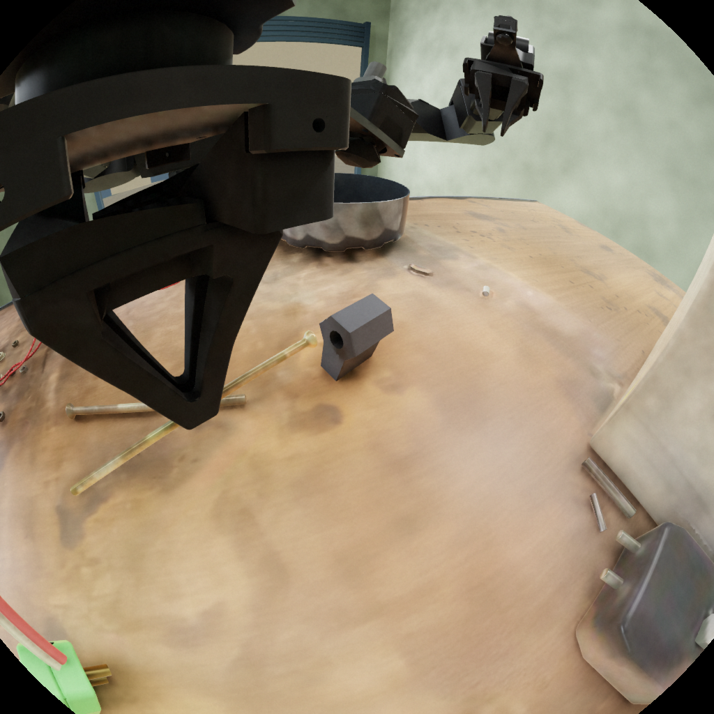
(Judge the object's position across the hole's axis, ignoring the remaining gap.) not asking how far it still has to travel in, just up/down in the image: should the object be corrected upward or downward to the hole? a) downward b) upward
a
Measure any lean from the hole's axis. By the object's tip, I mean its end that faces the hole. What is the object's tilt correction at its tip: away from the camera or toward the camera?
The tip needs 3° away from the camera.
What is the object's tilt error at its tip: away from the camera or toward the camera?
The tip is off by 3° toward the camera.
